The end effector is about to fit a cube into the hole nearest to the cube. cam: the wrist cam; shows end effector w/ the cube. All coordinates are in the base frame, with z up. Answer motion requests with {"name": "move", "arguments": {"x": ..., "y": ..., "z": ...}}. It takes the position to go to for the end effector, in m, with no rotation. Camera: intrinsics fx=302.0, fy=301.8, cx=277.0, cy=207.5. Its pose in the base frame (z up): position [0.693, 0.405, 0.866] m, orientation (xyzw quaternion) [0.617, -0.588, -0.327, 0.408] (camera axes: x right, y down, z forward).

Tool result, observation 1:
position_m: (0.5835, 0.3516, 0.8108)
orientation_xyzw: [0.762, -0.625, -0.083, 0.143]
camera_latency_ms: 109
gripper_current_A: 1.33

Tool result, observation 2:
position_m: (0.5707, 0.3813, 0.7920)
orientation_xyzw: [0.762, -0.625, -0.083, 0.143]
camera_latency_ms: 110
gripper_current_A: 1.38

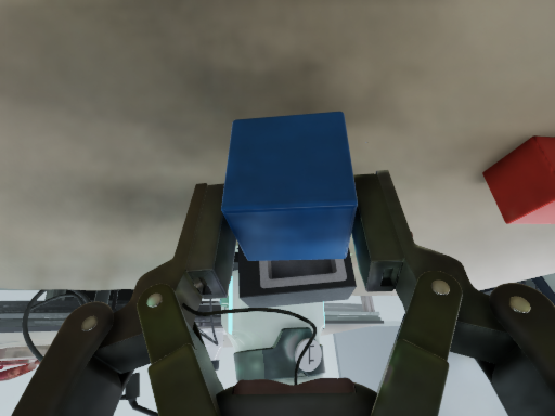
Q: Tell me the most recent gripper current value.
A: 1.38 A

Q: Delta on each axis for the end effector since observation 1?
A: (-0.0128, 0.0297, -0.0188)

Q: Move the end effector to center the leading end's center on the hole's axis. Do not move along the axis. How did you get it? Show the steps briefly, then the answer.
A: Now at (0.5707, 0.3813, 0.7920)
Move by (0.0002, -0.0011, -0.0124)
x: 0.5707 + 0.0002 = 0.5709
y: 0.3813 - 0.0011 = 0.3802
z: 0.7920 - 0.0124 = 0.7796
=> {"name": "move", "arguments": {"x": 0.5709, "y": 0.3802, "z": 0.7796}}

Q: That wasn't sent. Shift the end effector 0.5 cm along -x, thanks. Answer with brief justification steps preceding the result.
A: Now at (0.5707, 0.3813, 0.7920)
Move by (-0.0050, 0.0000, 0.0000)
x: 0.5707 - 0.0050 = 0.5657
y: 0.3813 + 0.0000 = 0.3813
z: 0.7920 + 0.0000 = 0.7920
=> {"name": "move", "arguments": {"x": 0.5657, "y": 0.3813, "z": 0.7920}}
